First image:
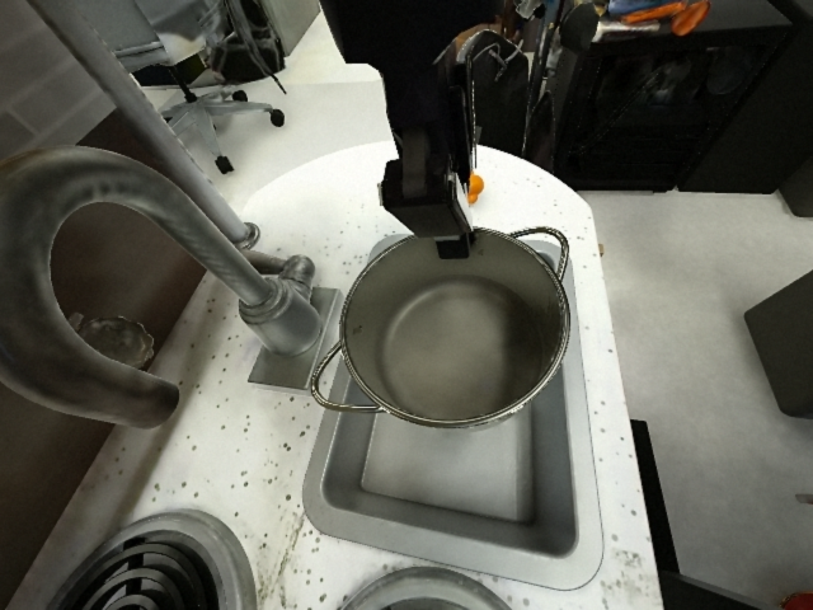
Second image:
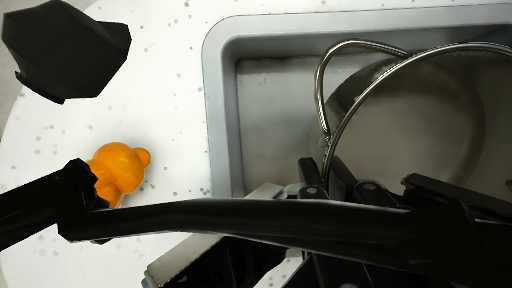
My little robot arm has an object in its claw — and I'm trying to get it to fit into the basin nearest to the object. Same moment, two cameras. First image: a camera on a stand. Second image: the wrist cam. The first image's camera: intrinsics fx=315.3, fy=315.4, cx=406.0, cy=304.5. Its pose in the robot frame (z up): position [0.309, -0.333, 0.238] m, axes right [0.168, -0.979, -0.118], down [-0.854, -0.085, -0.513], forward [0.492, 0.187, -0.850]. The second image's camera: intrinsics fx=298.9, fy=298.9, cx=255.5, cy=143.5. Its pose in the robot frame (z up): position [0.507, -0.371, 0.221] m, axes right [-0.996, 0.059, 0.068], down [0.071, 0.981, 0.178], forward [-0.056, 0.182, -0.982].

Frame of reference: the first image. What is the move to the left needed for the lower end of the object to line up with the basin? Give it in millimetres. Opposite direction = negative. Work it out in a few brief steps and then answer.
Leading end at (456, 350), basin at (454, 357)
Gap along the axis ≈ 16.5 mm
Pushed straight in, it lands at (456, 358)
Its miss has a component of 1.2 px to the right
Scale that way ≈ 1.29 px/mm
Offset = 1.2 / 1.29 = 0.9 mm
=> 0.9
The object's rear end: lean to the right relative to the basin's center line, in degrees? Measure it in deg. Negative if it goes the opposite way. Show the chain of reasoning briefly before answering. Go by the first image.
Leading end at (456, 350)
50 mm back along its center line: (448, 317)
If it were straight, that would be at (457, 318)
The difference has a component of 9.7 px to the left
At about 1.67 px/mm, that's 9.7 / 1.67 = 5.8 mm
Its rear end leans asin(5.8 / 50) = 7° that way, so its leading end points to the right
=> -7
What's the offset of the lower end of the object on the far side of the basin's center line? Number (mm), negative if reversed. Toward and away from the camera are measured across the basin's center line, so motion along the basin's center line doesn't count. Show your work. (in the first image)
The first image: leading end at (456, 350), basin at (454, 357)
The second image: leading end at (387, 141), basin at (375, 139)
Let g be the gap along the axis, d the offset away from the first image's camera, and s the offset to the right in the first image
s ≈ 0.9 mm
In the first image it looks 5.0 mm out along the axis: 0.37 g + 0.93 d = 5.0
In the second image it looks 8.1 mm out along the axis: 0.46 g - 0.8 d - 0.39 s = 8.1
Solving: g = 16.4 mm, d = -1.1 mm
=> -1.1
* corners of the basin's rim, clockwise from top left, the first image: (385, 243), (554, 251), (580, 563), (315, 505)
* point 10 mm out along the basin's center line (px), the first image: (455, 352)
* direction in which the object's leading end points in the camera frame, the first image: [0.23, 0.52, 0.82]
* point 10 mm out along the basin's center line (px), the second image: (382, 141)
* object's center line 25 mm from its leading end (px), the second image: (407, 152)
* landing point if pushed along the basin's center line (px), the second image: (377, 137)
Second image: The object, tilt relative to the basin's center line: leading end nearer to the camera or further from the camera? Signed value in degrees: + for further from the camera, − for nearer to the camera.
-2
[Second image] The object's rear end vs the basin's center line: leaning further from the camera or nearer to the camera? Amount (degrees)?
further, 2 degrees
